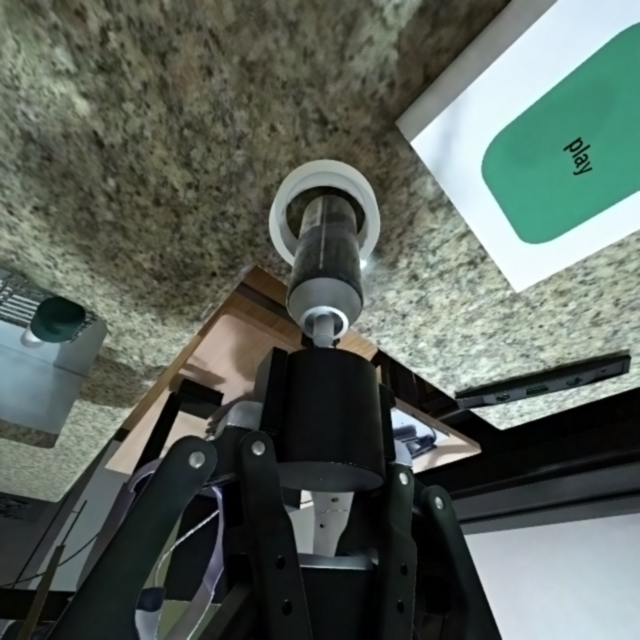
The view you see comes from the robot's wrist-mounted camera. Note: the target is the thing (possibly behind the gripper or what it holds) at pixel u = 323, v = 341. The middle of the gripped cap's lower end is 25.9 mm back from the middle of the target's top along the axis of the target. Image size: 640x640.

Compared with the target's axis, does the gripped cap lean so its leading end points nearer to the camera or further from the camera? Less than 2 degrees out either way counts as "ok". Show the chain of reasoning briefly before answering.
Leading end at [325, 376]
30 mm back along its center line: [322, 437]
If it were straight, that would be at [323, 434]
The difference has a component of 2.6 px further from the camera
At about 1.02 px/mm, that's 2.6 / 1.02 = 2.5 mm
Its back end leans asin(2.5 / 30) = 5° that way, so its leading end points nearer to the camera
Answer: nearer
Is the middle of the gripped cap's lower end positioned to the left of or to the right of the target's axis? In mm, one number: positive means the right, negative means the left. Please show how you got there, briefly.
Leading end at [325, 376], target at [323, 341]
Gap along the axis ≈ 25.9 mm
Pushed straight on, it lands at [327, 338]
Its miss has a component of 4.2 px to the right
Scale that way ≈ 1.74 px/mm
Offset = 4.2 / 1.74 = 2.4 mm
Answer: 2.4
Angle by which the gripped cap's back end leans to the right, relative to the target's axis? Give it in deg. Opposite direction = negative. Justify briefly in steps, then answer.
Leading end at [325, 376]
30 mm back along its center line: [322, 437]
If it were straight, that would be at [323, 434]
The difference has a component of 0.9 px to the left
At about 2.31 px/mm, that's 0.9 / 2.31 = 0.4 mm
Its back end leans asin(0.4 / 30) = 1° that way, so its leading end points to the right
Answer: -1
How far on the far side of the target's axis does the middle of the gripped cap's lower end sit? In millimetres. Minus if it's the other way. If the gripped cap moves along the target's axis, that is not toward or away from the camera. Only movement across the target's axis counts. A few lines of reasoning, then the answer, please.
Leading end at [325, 376], target at [323, 341]
Gap along the axis ≈ 25.9 mm
Pushed straight on, it lands at [327, 338]
Its miss has a component of 3.1 px nearer to the camera
Scale that way ≈ 1.17 px/mm
Offset = 3.1 / 1.17 = 2.6 mm
Answer: -2.6
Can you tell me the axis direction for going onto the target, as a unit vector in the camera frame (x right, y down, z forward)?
[0.05, -0.69, 0.72]
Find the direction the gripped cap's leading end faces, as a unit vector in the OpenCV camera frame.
[0.06, -0.75, 0.66]
